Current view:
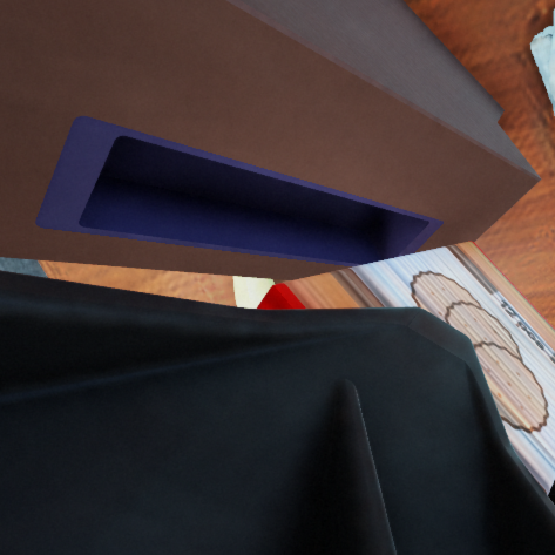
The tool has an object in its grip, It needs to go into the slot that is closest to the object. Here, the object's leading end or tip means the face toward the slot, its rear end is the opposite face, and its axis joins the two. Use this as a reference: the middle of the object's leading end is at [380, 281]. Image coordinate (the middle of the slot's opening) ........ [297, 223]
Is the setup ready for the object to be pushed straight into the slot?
Not yet. Tilt the object's rear end 12 degrees to the left and 10 degrees toward the viewer, pivoting on its leading end. Move the object 9.5 mm to the left and 3.1 mm toward the viewer. Then push it straight in.
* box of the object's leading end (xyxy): [220, 238, 472, 356]
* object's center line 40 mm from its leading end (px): [512, 430]
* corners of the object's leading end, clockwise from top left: [270, 281], [472, 238], [433, 281], [220, 356]
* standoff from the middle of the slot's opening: 19.8 mm
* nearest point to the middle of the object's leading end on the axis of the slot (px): [336, 297]
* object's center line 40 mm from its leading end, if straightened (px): [480, 455]
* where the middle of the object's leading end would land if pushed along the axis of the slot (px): [340, 210]
